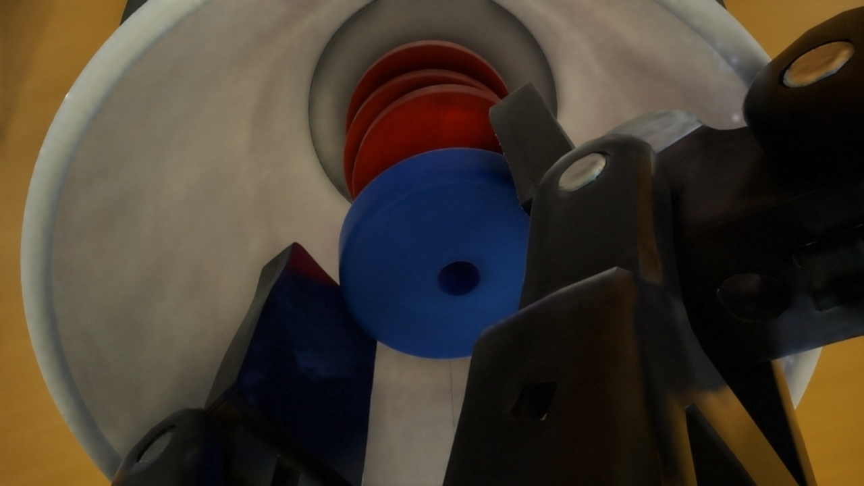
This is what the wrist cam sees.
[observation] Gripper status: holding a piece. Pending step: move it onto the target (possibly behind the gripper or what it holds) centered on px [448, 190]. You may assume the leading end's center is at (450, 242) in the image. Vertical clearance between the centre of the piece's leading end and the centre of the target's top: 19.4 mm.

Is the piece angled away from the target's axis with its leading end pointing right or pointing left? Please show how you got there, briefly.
Leading end at (450, 242)
10 mm back along its center line: (458, 279)
If it were straight, that would be at (451, 268)
The difference has a component of 7.5 px right
At about 6.45 px/mm, that's 7.5 / 6.45 = 1.2 mm
Its rear end leans asin(1.2 / 10) = 7° that way, so its leading end points left
Final answer: left
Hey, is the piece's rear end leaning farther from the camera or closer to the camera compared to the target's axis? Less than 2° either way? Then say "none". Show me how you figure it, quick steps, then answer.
Leading end at (450, 242)
10 mm back along its center line: (458, 279)
If it were straight, that would be at (451, 268)
The difference has a component of 12.2 px farther from the camera
At about 5.78 px/mm, that's 12.2 / 5.78 = 2.1 mm
Its rear end leans asin(2.1 / 10) = 12° that way, so its leading end points closer to the camera
Final answer: farther
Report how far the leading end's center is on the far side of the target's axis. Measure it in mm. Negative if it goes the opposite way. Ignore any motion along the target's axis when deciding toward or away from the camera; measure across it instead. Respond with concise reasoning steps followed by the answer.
Leading end at (450, 242), target at (448, 190)
Gap along the axis ≈ 19.4 mm
Pushed straight on, it lands at (448, 201)
Its miss has a component of 11.0 px farther from the camera
Scale that way ≈ 4.92 px/mm
Offset = 11.0 / 4.92 = 2.2 mm
Final answer: 2.2
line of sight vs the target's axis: 20°
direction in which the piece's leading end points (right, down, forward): [-0.12, -0.58, 0.81]
